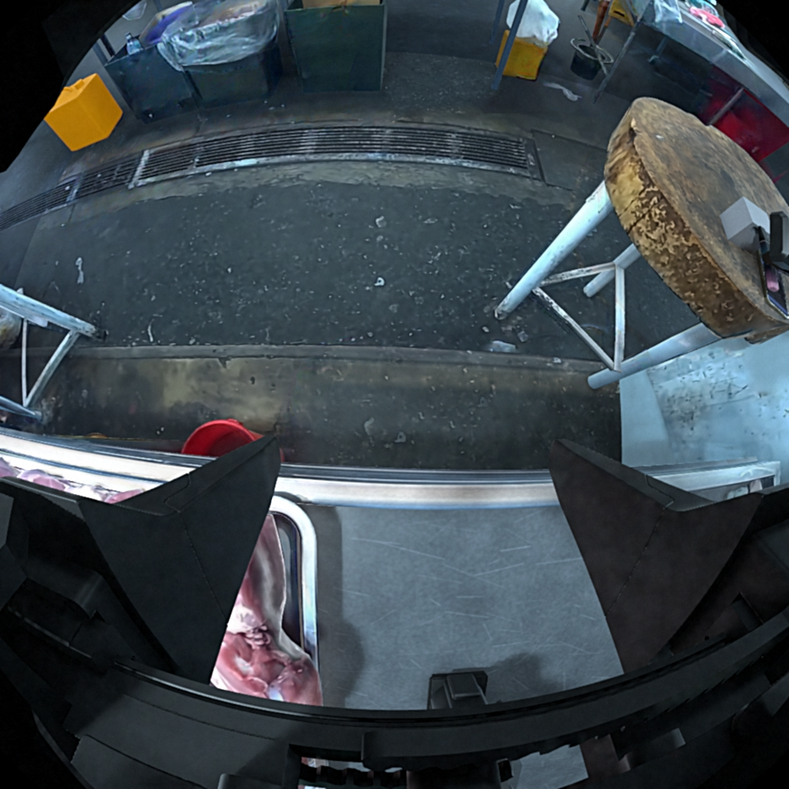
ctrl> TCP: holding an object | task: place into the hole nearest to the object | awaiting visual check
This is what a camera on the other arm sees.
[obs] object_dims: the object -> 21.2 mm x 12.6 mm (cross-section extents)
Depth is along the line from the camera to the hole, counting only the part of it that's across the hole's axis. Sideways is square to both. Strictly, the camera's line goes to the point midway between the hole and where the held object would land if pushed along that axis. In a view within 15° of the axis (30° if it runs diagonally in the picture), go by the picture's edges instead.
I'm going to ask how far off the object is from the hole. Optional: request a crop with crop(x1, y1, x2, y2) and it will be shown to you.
crop(689, 200, 789, 300)
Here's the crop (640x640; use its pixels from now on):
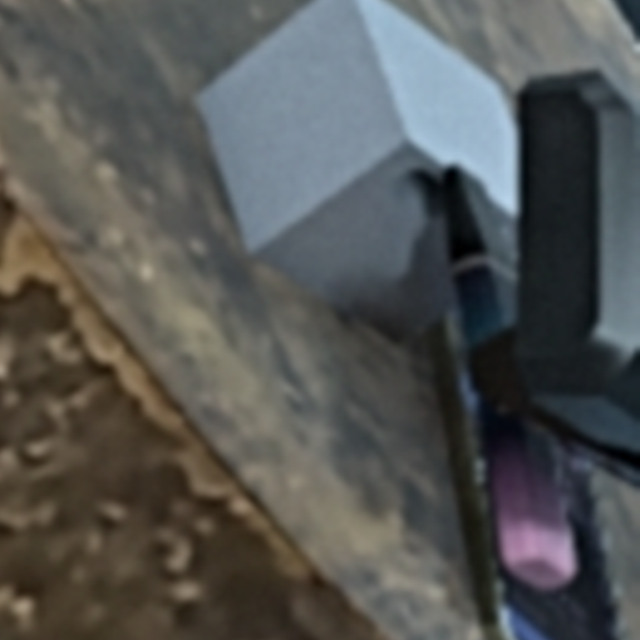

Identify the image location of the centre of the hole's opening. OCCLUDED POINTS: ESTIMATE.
[424, 193]

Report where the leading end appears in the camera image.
[463, 175]

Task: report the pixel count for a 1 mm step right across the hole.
3.6

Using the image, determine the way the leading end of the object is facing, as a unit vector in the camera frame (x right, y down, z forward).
[0.12, -0.99, 0.04]

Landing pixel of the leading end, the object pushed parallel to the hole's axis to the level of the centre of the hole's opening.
[461, 172]

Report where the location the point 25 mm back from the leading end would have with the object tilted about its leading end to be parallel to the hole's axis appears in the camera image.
[493, 265]

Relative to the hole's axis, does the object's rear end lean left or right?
Left

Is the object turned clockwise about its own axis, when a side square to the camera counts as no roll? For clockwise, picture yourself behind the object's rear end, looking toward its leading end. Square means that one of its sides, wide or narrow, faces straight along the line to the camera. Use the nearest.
No

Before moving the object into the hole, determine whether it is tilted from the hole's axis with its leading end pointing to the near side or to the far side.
Near side

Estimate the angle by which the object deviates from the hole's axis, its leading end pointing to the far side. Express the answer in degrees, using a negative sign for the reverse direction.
-4

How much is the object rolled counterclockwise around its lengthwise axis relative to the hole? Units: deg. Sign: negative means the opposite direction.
0

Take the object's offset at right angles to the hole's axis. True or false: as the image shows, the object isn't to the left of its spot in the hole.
True

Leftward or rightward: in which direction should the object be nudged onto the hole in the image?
Leftward
